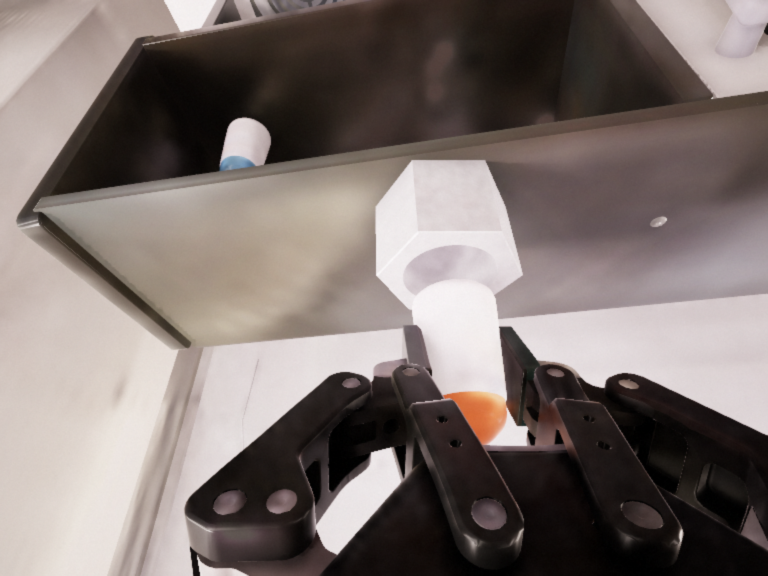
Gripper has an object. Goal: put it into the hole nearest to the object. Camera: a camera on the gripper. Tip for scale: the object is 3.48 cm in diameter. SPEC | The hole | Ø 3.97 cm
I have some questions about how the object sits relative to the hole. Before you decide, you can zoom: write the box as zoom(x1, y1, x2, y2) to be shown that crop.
zoom(250, 210, 540, 500)
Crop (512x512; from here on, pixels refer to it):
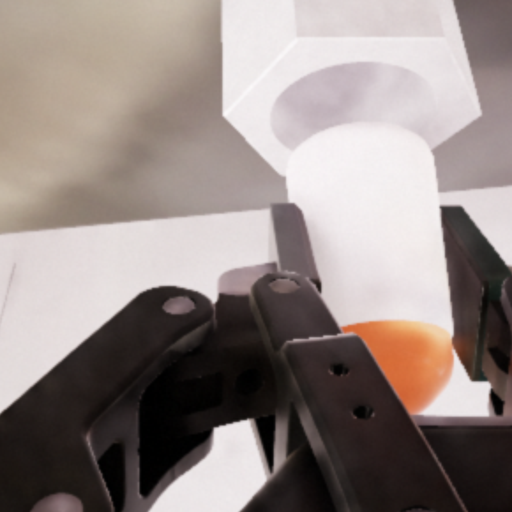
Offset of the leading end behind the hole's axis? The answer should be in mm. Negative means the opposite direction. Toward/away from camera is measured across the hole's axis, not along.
7.0
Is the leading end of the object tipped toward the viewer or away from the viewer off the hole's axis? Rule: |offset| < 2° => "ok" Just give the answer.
ok
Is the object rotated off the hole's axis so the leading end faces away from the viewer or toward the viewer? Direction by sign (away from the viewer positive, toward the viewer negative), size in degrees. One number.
-1
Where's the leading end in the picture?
(357, 157)
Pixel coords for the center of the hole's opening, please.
(352, 116)
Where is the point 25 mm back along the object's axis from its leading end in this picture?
(369, 253)
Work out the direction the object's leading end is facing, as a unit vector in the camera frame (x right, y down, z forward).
[-0.01, -0.83, 0.56]
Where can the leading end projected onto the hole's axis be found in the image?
(356, 141)
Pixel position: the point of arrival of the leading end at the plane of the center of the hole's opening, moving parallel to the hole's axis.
(354, 133)
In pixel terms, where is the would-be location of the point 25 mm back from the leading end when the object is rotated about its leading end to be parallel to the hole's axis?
(369, 252)
